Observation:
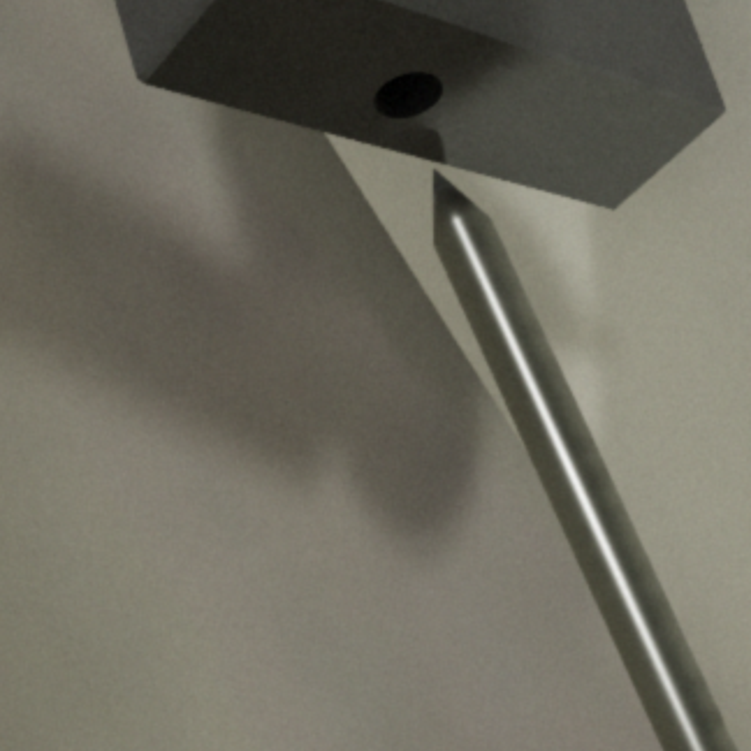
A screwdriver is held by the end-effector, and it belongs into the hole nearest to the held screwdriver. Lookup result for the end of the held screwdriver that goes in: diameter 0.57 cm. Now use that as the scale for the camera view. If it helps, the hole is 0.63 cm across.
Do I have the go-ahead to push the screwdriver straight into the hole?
No. Tilt the screwdriver's back end 6° to the left and 4° toward the viewer, pivoting on its leading end. Then guide it straight in.
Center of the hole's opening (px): [408, 95]
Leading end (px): [432, 166]
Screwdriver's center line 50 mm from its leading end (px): [661, 672]
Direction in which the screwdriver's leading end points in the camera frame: [-0.41, -0.89, 0.22]
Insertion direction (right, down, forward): [-0.31, -0.90, 0.29]
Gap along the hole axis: 7 mm
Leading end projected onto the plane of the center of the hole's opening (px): [409, 96]
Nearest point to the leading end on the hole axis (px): [431, 165]
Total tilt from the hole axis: 7°
